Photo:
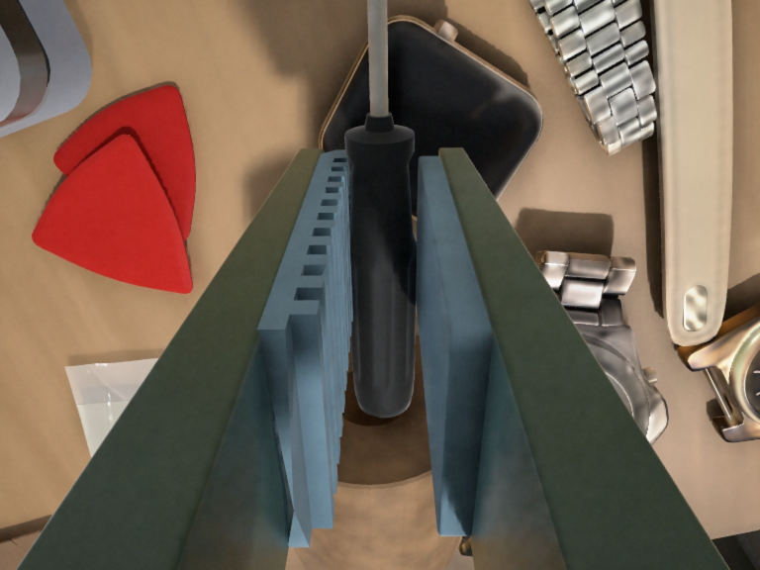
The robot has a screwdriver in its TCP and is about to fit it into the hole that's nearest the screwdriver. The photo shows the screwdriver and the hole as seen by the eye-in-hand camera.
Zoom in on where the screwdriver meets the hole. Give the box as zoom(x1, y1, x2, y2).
zoom(180, 210, 540, 570)
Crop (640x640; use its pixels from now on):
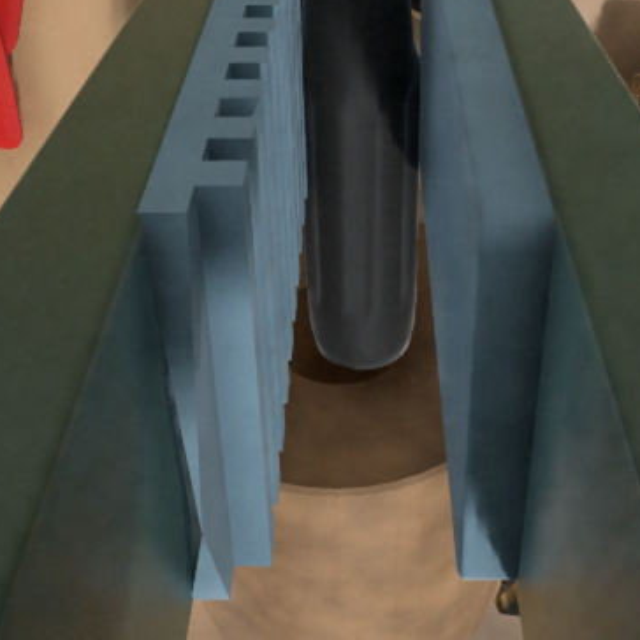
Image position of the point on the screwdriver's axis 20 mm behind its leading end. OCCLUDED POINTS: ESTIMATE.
(359, 175)
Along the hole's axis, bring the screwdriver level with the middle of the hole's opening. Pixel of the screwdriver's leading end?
(363, 360)
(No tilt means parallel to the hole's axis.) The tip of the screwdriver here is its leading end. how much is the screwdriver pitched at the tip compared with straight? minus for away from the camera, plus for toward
+4°
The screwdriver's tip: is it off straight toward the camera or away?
Toward, by 4°.
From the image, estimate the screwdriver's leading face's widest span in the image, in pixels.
95 px
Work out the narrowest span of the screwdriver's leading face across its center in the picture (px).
67 px
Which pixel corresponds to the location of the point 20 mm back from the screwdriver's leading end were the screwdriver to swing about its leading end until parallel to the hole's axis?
(359, 183)
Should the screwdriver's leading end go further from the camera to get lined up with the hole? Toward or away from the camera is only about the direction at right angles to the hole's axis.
yes
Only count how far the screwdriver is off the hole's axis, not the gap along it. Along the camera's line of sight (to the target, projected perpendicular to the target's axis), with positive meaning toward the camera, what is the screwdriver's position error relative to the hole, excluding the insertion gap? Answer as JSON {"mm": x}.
{"mm": 4.5}
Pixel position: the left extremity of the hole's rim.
(269, 330)
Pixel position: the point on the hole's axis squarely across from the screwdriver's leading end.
(340, 311)
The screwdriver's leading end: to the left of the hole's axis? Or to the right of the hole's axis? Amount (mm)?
right, 2.2 mm
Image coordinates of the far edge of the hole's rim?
(340, 279)
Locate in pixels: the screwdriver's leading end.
(362, 343)
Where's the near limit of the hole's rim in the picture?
(341, 384)
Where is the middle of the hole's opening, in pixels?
(340, 328)
